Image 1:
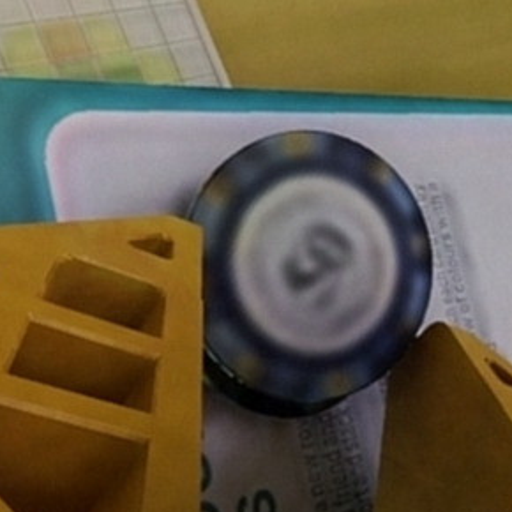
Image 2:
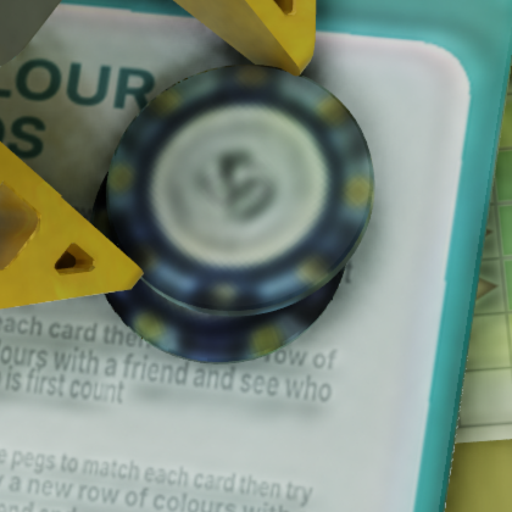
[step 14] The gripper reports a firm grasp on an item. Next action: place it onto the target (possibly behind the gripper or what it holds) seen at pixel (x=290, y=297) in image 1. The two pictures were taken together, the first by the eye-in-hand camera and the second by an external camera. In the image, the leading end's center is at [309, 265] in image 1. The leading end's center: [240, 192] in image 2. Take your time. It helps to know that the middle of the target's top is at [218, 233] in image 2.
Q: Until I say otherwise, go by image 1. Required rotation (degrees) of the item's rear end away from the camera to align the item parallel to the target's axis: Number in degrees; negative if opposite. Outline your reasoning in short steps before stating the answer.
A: If it were straight, the item would be seen about 33° from end-on
It's seen about 22° from end-on
Its rear end leans 33 - 22 = 11° nearer to the camera, so its leading end points further from the camera
So: 11
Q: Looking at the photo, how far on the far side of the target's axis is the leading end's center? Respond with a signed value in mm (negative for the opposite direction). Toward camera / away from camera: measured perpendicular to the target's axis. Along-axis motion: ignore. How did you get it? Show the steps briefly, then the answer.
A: Leading end at [309, 265], target at [290, 297]
Gap along the axis ≈ 14.6 mm
Pushed straight on, it lands at [265, 284]
Its miss has a component of 17.9 px nearer to the camera
Scale that way ≈ 5.13 px/mm
Offset = 17.9 / 5.13 = 3.5 mm
So: -3.5
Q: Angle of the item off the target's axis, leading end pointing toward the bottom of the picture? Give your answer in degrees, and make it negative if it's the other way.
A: -7
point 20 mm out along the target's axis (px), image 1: [355, 272]
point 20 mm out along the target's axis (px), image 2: [217, 210]
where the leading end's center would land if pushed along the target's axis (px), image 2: [240, 210]
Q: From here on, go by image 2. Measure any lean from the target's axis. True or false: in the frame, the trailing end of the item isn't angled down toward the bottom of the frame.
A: True
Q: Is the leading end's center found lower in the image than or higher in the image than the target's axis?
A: higher
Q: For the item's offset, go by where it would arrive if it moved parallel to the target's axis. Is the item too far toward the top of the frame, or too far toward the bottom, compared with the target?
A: Too far toward the top
